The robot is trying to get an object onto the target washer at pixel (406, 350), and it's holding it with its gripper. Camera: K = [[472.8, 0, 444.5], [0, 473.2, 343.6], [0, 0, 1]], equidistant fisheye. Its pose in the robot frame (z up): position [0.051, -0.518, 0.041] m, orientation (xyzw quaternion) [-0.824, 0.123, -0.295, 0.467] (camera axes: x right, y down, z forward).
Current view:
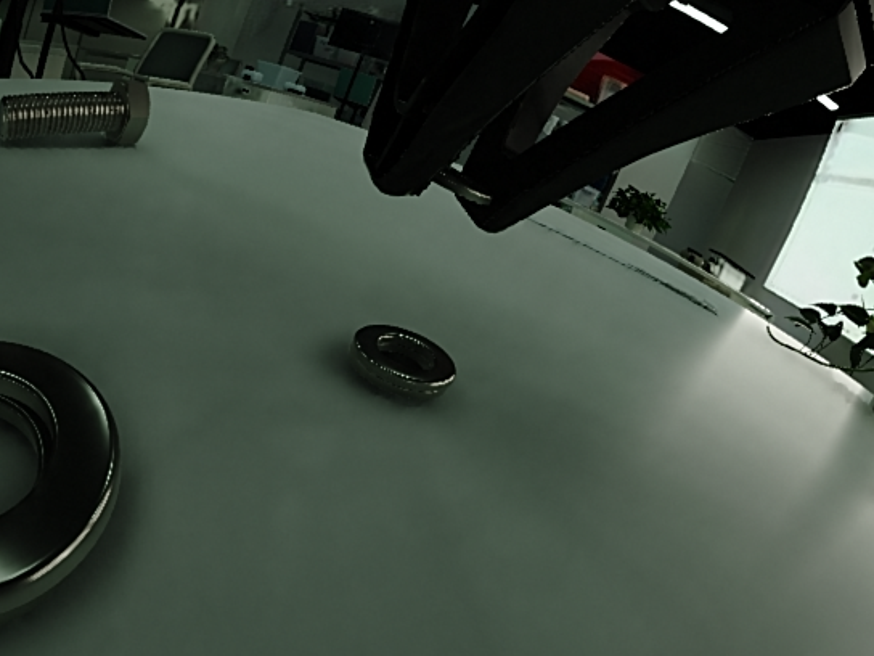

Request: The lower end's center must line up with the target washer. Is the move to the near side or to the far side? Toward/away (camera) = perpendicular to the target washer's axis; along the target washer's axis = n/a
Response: near side

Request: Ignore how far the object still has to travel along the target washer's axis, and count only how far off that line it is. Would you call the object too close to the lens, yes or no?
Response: No

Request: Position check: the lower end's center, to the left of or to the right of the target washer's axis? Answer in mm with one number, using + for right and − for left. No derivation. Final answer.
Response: -5.8

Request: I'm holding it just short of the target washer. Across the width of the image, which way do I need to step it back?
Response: To the right.

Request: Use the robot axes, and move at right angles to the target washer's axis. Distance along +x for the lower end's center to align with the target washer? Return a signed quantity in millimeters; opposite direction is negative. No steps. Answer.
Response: -0.5

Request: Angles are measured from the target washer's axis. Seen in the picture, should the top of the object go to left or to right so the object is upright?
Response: left

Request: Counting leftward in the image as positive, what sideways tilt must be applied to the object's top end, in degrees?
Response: 7°

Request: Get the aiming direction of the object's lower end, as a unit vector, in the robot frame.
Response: [-0.08, 0.10, -0.99]

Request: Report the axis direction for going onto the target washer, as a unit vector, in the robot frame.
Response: [0.00, 0.00, -1.00]

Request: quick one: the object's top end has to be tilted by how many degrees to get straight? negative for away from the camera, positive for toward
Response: -2°

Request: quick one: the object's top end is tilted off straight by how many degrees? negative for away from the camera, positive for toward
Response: +2°

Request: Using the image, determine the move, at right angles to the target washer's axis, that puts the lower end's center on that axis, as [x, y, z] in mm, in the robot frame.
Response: [-0.5, -11.0, 0.0]

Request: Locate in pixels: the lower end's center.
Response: [441, 178]

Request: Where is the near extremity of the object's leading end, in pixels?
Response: [436, 184]

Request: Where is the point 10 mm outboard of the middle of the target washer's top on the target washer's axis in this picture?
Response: [426, 301]

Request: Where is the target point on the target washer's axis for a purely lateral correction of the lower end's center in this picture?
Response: [471, 195]

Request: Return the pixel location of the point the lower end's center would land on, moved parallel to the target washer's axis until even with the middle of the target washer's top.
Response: [385, 320]
